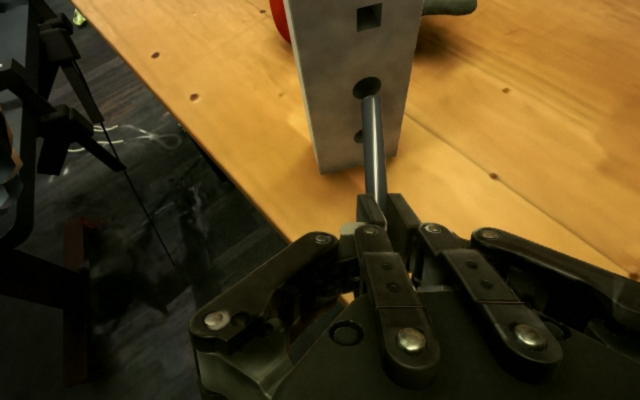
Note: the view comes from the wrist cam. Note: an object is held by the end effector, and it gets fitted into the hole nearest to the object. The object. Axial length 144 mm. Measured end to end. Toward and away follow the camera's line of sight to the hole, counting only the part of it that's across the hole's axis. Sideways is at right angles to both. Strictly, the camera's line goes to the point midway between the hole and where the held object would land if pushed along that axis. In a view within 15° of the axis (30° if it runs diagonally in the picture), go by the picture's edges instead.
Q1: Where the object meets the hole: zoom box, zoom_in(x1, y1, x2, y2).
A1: zoom_in(300, 40, 420, 160)
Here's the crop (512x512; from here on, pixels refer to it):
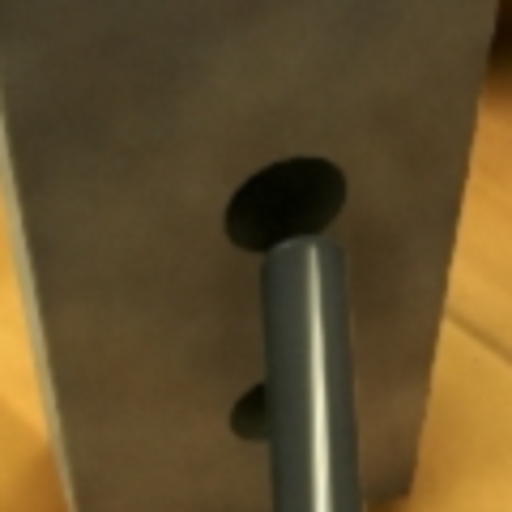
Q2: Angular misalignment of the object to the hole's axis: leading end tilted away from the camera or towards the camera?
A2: Towards
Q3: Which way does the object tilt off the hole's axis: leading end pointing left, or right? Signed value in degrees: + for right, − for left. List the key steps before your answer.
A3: Leading end at [303, 251]
30 mm back along its center line: [317, 467]
If it were straight, that would be at [378, 431]
The difference has a component of 70.3 px left
At about 8.39 px/mm, that's 70.3 / 8.39 = 8.4 mm
Its rear end leans asin(8.4 / 30) = 16° that way, so its leading end points right
Final answer: 16
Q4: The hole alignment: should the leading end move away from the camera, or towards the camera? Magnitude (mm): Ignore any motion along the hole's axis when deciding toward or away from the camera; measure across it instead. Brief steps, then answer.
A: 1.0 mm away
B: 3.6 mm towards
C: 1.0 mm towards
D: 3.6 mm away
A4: Leading end at [303, 251], hole at [285, 206]
Gap along the axis ≈ 11.3 mm
Pushed straight in, it lands at [278, 189]
Its miss has a component of 18.7 px towards the camera
Scale that way ≈ 5.16 px/mm
Offset = 18.7 / 5.16 = 3.6 mm
Final answer: D
